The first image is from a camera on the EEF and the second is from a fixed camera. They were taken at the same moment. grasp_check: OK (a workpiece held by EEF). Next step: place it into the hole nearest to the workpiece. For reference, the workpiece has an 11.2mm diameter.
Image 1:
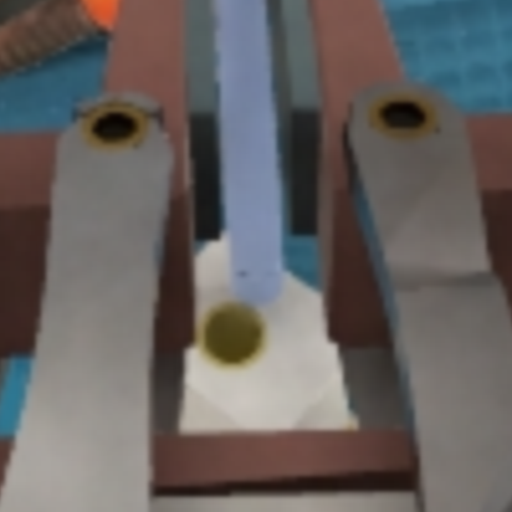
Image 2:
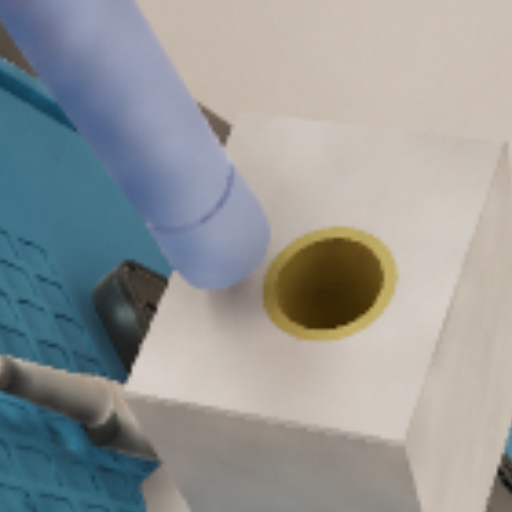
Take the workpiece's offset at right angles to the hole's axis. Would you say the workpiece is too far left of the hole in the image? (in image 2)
Yes
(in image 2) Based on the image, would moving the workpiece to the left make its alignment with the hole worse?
Yes
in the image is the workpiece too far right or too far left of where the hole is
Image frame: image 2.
too far left
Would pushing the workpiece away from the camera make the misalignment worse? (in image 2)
Yes
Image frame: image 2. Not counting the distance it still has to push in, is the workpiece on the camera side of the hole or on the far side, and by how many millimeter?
On the far side, 4.9 mm.
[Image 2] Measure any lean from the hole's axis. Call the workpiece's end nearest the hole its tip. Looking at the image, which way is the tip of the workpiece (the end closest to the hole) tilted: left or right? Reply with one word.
right
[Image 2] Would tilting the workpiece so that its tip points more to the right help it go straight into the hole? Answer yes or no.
no
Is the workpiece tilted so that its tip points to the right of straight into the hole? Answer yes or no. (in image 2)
yes
